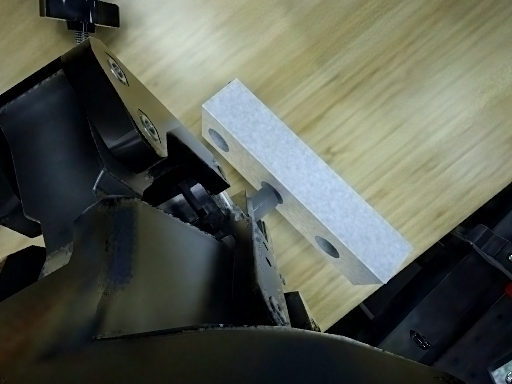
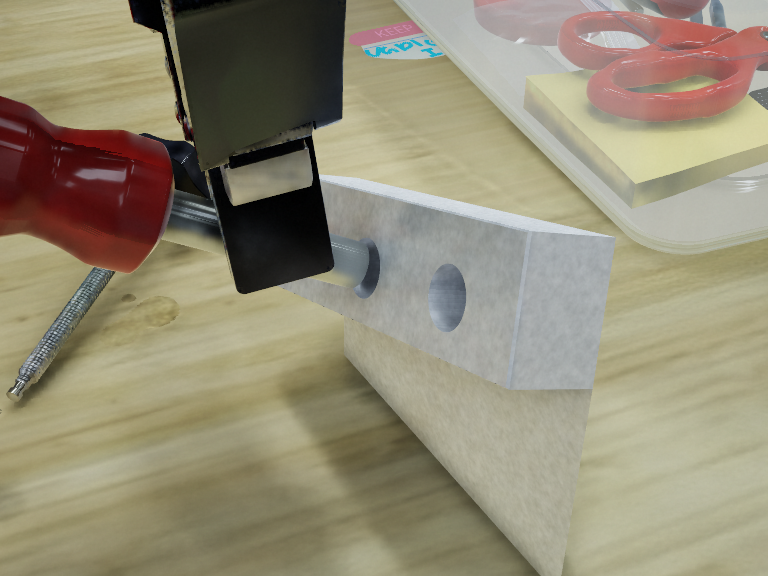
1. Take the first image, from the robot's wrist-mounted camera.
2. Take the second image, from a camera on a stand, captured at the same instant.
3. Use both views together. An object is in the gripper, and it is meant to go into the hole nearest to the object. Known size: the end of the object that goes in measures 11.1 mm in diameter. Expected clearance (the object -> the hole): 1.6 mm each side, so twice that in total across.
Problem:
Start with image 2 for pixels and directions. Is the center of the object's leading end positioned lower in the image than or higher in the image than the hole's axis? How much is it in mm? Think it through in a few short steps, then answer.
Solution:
Leading end at (358, 265), hole at (364, 268)
Gap along the axis ≈ 2.1 mm
Pushed straight in, it lands at (366, 266)
Its miss has a component of 1.9 px up in the image
Scale that way ≈ 4.3 px/mm
Offset = 1.9 / 4.3 = 0.4 mm
Answer: 0.4 mm higher

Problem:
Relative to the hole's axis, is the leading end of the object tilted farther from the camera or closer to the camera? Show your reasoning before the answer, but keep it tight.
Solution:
If it were straight, the object would be seen about 61° from end-on
It's seen about 64° from end-on
Its back end leans 64 - 61 = 3° farther from the camera, so its leading end points closer to the camera
Answer: closer

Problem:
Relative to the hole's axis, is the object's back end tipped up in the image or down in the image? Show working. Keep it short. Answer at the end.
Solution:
Leading end at (358, 265)
50 mm back along its center line: (153, 210)
If it were straight, that would be at (150, 255)
The difference has a component of 45.3 px up in the image
At about 4.74 px/mm, that's 45.3 / 4.74 = 9.6 mm
Its back end leans asin(9.6 / 50) = 11° that way, so its leading end points down in the image
Answer: up

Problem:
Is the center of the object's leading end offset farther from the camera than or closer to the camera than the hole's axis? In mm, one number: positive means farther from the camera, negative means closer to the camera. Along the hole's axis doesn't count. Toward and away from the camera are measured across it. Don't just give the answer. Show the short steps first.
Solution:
Image 2: leading end at (358, 265), hole at (364, 268)
Image 1: leading end at (269, 196), hole at (271, 192)
Let g be the gap along the axis, d the offset away from image 2's camera, and s the offset downward in image 2
s ≈ -0.4 mm
In image 2 it looks 1.5 mm out along the axis: 0.87 g + 0.49 d = 1.5
In image 1 it looks 0.6 mm across the axis (down is positive): -0.98 d + 0.21 s = 0.6
Solving: g = 2.1 mm, d = -0.7 mm
Answer: -0.7
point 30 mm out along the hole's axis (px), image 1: (226, 237)
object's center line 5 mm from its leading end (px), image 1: (262, 202)
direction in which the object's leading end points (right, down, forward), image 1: [0.70, -0.55, 0.46]
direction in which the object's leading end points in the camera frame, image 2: [0.86, 0.23, 0.46]
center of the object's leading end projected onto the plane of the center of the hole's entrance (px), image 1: (272, 193)

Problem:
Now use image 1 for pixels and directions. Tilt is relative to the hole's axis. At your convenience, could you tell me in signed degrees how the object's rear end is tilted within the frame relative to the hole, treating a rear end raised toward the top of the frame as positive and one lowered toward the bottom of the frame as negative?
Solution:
+5°
